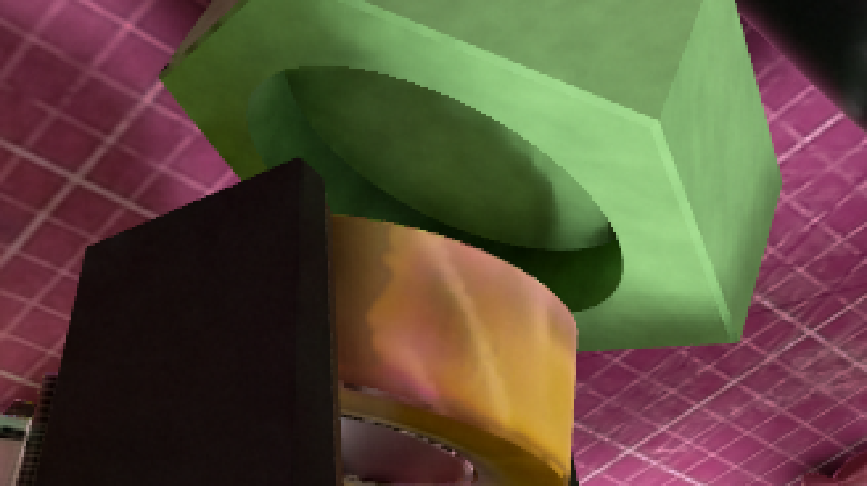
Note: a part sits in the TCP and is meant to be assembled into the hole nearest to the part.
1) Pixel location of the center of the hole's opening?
(421, 200)
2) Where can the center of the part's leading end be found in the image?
(371, 304)
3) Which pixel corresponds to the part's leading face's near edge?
(409, 224)
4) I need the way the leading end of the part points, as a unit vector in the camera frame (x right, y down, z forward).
[0.21, -0.80, 0.56]
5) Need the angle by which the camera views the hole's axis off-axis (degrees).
64°
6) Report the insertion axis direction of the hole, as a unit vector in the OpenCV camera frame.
[0.47, -0.73, 0.50]
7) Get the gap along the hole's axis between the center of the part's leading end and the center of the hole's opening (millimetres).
12.2 mm
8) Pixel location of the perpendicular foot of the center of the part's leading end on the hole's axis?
(375, 291)
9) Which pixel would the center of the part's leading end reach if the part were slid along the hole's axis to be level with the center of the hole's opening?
(415, 216)
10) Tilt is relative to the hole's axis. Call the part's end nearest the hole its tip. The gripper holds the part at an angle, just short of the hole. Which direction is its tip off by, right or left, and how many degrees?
Left, 15 degrees
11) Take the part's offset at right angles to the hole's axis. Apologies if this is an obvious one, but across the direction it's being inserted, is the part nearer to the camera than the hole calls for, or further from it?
further
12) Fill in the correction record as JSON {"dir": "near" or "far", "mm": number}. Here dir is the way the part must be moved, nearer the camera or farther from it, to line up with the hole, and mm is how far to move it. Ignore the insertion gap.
{"dir": "near", "mm": 4.5}
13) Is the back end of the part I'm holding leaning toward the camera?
Yes.
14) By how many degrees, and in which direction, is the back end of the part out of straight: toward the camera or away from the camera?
2°, toward the camera
